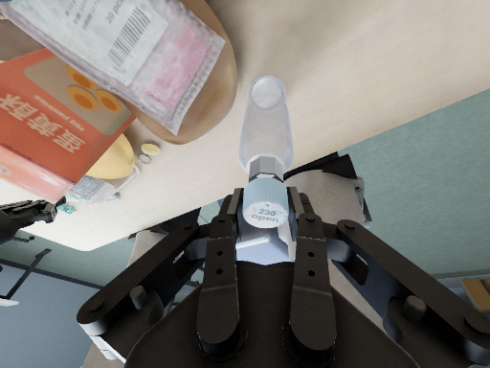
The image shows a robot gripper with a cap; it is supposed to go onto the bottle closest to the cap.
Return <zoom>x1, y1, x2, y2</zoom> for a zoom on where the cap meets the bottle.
<zoom>210, 150, 310, 250</zoom>
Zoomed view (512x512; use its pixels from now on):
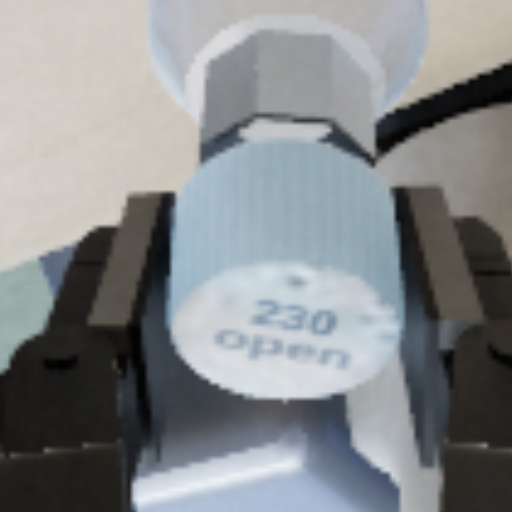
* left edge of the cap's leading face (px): x=174, y=216
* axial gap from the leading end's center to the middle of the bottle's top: 3.7 mm
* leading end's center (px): x=283, y=217
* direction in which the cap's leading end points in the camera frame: [0.07, -0.70, 0.71]
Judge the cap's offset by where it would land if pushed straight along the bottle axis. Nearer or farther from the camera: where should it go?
nearer
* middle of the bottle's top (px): x=283, y=177
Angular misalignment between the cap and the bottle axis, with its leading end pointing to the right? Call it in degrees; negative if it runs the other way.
-1
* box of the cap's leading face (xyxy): [174, 135, 395, 287]
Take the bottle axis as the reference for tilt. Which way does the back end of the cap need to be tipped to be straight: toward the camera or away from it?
The back end needs to be tipped away from the camera.
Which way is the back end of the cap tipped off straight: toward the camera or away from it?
The back end is tipped toward the camera.
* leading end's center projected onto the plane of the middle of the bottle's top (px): x=283, y=199
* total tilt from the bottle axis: 4 degrees
